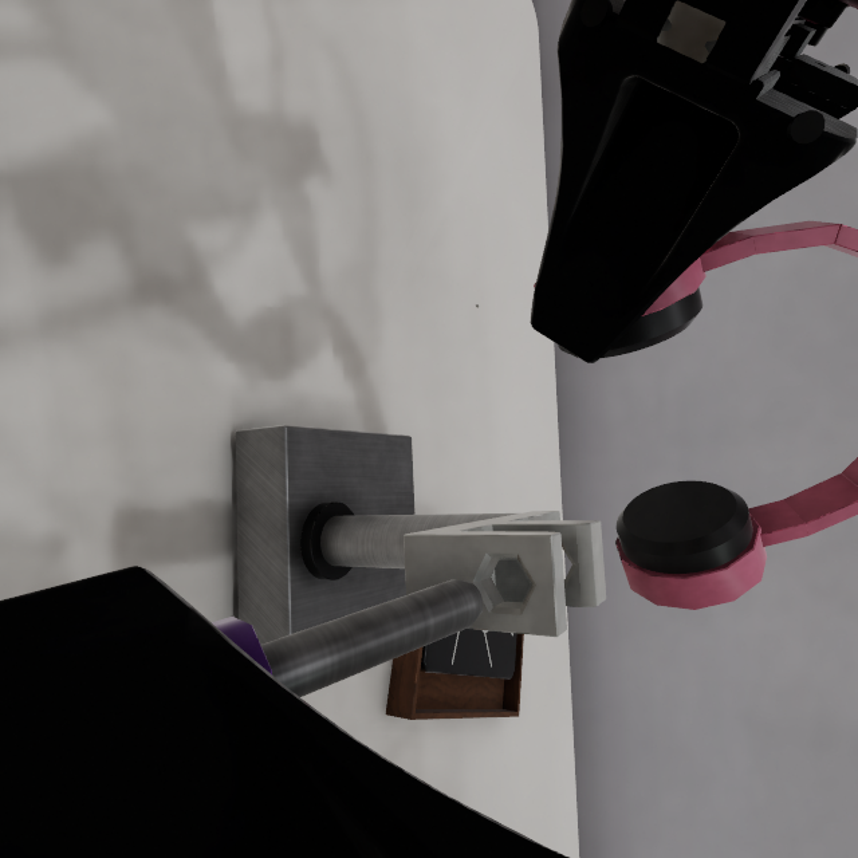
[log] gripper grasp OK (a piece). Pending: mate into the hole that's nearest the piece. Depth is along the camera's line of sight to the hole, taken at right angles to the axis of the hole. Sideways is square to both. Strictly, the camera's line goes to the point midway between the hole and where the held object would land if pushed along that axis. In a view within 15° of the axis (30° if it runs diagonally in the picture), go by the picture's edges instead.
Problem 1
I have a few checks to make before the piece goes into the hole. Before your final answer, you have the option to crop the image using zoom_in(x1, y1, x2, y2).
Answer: zoom_in(240, 440, 550, 750)
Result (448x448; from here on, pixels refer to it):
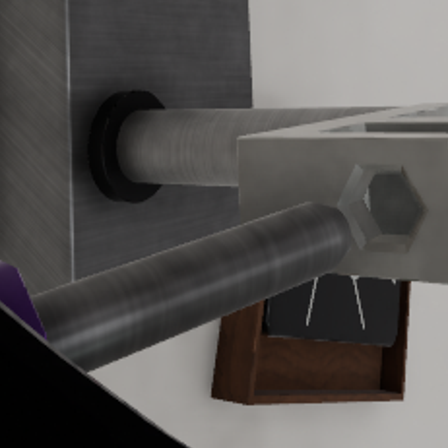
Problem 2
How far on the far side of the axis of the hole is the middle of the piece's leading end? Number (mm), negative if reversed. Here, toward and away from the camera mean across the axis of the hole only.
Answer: -0.1
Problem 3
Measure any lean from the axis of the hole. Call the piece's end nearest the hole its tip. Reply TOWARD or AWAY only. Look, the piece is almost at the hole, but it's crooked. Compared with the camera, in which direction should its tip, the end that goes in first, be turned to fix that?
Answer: AWAY
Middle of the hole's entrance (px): (380, 207)
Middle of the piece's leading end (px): (336, 230)
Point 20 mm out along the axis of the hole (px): (307, 238)
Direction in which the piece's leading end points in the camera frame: [0.79, -0.10, 0.61]
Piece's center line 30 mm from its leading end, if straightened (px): (180, 298)
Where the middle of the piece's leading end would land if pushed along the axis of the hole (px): (382, 209)
